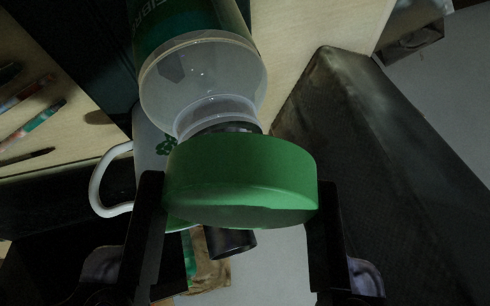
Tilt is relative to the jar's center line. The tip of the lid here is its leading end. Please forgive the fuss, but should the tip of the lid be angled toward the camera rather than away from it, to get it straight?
Yes
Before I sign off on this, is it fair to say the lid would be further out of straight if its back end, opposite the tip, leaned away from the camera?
No
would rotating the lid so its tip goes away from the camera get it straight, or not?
no
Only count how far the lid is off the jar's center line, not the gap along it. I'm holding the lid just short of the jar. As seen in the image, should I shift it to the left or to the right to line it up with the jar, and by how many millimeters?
To the left, 5.3 mm
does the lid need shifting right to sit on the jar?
no
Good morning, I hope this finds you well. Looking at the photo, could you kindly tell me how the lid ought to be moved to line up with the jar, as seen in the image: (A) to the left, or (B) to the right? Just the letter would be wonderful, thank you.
A
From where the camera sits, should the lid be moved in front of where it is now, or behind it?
behind
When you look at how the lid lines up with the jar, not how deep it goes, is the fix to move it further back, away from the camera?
Yes
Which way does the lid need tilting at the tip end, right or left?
Left
